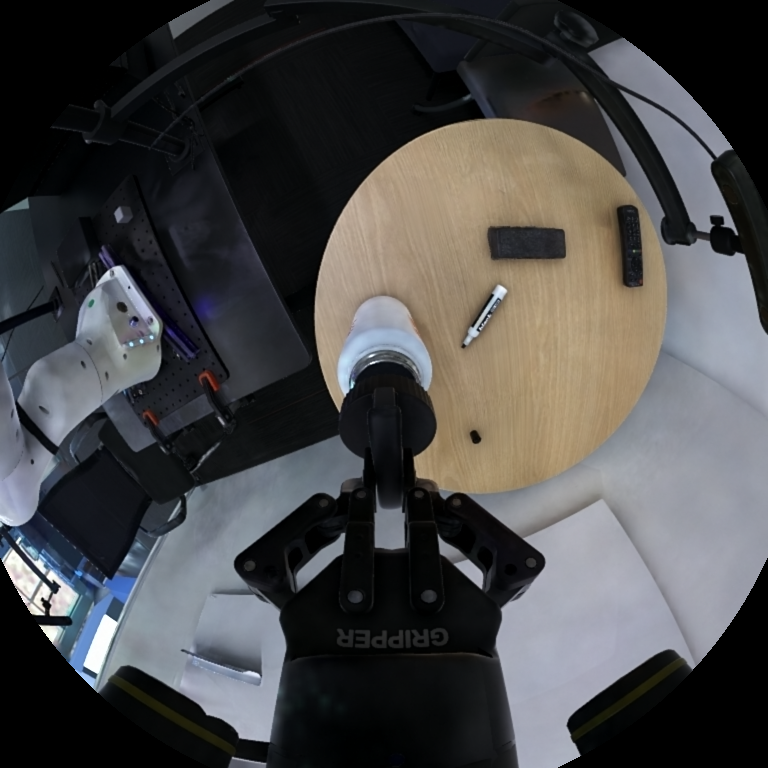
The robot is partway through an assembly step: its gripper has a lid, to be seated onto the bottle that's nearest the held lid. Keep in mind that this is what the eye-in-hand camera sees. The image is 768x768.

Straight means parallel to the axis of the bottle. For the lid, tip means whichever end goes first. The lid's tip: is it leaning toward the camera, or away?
toward
